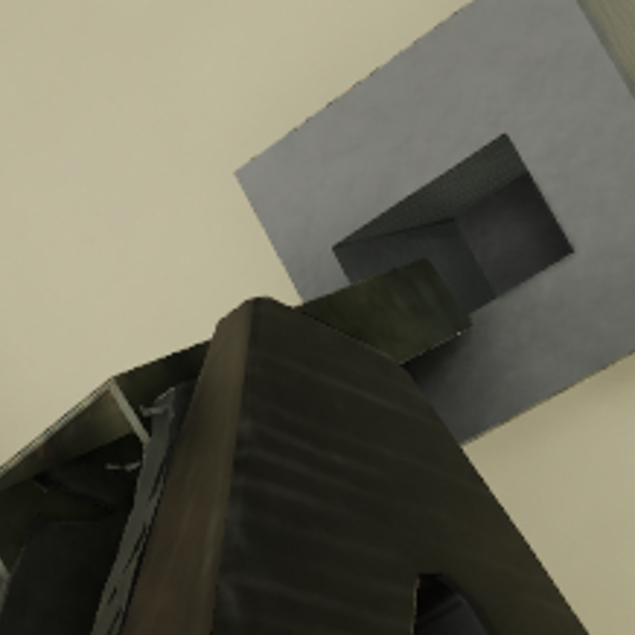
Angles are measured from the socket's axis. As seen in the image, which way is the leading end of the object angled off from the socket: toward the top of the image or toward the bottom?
top

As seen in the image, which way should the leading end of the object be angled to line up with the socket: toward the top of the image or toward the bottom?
bottom

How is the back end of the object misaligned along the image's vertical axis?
Tilted down

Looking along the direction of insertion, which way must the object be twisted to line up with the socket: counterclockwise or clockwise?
clockwise

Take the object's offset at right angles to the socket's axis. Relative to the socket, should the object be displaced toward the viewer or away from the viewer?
Toward the viewer

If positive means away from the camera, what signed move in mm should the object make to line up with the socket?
-4 mm

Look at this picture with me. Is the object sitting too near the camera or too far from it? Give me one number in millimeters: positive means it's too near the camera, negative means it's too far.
-4 mm

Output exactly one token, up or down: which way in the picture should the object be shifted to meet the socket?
up

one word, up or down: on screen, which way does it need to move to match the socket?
up

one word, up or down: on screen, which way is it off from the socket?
down
